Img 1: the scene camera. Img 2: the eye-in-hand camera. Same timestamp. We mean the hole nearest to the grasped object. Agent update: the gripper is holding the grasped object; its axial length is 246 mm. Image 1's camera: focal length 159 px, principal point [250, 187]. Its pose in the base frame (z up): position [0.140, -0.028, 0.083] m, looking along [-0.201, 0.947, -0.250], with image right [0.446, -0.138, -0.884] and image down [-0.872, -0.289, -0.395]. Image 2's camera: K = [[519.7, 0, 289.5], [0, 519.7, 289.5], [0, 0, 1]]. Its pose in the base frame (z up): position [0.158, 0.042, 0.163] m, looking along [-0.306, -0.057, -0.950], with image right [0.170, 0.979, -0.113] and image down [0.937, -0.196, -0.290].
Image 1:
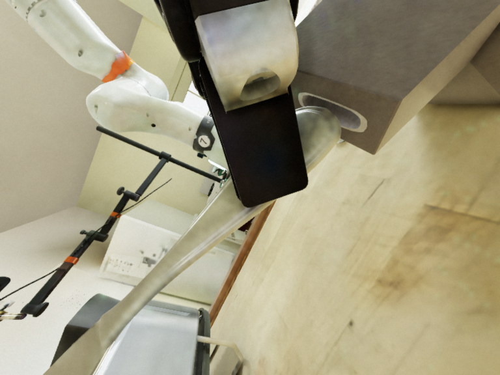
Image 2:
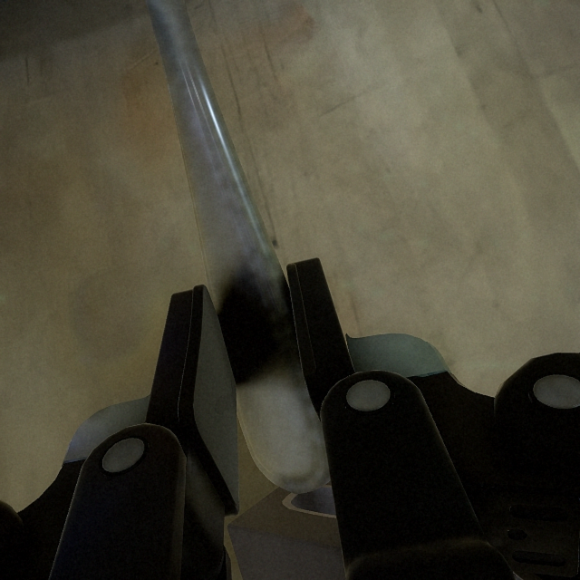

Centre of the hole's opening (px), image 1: [328, 111]
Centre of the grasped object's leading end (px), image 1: [325, 112]
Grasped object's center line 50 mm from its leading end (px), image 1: [229, 209]
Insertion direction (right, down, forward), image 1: [0.71, -0.70, -0.02]
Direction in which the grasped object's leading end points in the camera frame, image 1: [0.70, -0.71, -0.03]
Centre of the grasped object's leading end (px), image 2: [303, 489]
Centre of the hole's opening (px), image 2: [345, 501]
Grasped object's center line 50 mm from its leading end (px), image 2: [231, 242]
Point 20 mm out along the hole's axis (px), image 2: [318, 406]
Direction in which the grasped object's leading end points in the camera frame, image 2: [0.28, 0.96, 0.03]
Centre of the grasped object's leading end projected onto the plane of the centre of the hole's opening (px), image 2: [311, 517]
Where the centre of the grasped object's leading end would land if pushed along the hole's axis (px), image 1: [337, 100]
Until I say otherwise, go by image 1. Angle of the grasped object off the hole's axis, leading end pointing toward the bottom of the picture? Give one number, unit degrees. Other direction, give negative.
0
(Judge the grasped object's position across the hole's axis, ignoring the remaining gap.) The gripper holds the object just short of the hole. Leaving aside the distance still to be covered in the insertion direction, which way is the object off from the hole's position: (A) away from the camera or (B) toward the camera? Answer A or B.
B
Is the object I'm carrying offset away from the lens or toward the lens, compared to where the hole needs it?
It's offset toward the lens.
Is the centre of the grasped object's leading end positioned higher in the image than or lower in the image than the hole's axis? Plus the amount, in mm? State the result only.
Higher, 0.4 mm
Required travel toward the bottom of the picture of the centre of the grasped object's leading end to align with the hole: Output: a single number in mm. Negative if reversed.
0.4
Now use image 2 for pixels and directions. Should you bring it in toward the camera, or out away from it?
Out away from it
